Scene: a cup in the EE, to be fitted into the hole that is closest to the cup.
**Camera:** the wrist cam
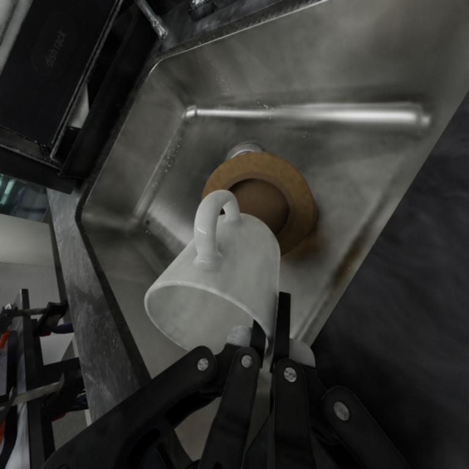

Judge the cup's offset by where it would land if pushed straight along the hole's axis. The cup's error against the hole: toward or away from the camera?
Away

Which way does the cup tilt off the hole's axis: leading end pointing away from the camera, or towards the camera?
towards

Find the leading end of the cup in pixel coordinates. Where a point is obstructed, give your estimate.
[241, 242]

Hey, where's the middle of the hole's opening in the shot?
[253, 214]

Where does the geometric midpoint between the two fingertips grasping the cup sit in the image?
[273, 300]

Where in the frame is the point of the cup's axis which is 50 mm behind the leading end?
[225, 279]

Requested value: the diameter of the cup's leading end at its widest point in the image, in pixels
67 px

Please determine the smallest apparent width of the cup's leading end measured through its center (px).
52 px

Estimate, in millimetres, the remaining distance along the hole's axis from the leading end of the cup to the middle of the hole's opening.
Hard to tell from this far: probably 22 to 43 mm. A closer look would settle it.

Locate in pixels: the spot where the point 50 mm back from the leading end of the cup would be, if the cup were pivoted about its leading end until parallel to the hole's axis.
[227, 274]

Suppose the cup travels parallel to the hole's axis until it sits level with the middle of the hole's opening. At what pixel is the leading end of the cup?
[247, 228]
